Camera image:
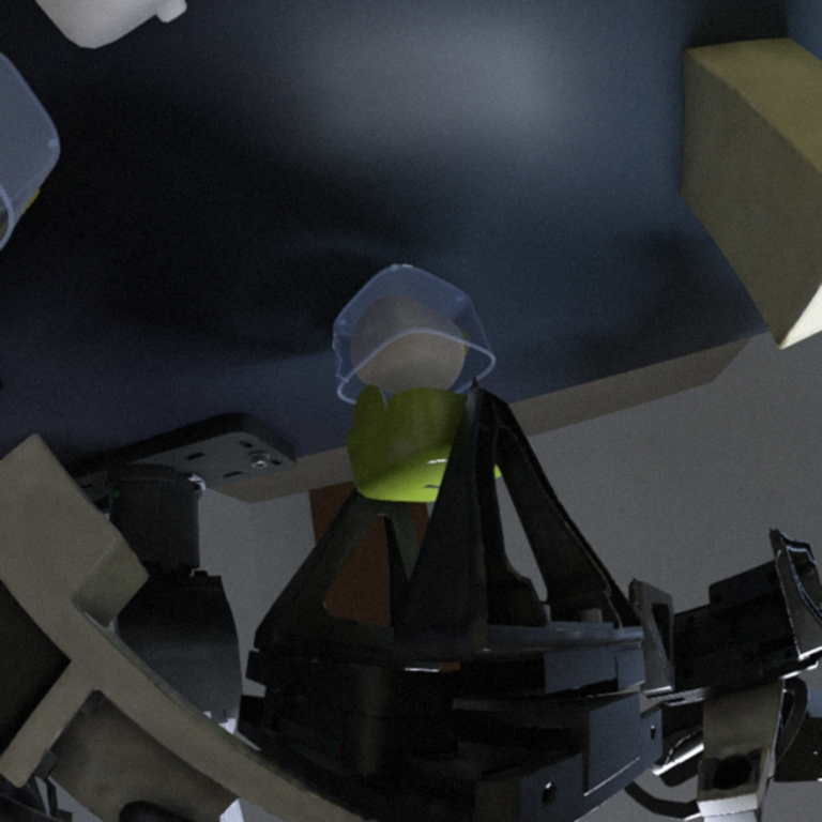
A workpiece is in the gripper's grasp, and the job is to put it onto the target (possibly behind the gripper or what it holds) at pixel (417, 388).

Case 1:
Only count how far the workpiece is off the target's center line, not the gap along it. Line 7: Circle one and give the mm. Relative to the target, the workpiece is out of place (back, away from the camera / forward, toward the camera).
Back, away from the camera, 3.8 mm
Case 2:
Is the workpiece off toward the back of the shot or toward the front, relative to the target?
Toward the back
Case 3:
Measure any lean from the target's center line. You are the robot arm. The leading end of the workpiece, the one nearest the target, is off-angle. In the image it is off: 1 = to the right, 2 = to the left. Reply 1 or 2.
1
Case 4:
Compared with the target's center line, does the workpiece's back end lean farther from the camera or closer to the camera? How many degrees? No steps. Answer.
2 degrees closer
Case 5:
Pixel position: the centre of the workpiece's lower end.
(419, 401)
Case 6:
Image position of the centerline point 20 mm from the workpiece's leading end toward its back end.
(430, 455)
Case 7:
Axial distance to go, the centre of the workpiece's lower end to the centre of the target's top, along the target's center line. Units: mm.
2.8 mm
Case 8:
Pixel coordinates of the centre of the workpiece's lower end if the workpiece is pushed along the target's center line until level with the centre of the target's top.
(418, 394)
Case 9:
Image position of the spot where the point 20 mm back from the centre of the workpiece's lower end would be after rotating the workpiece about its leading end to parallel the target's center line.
(432, 455)
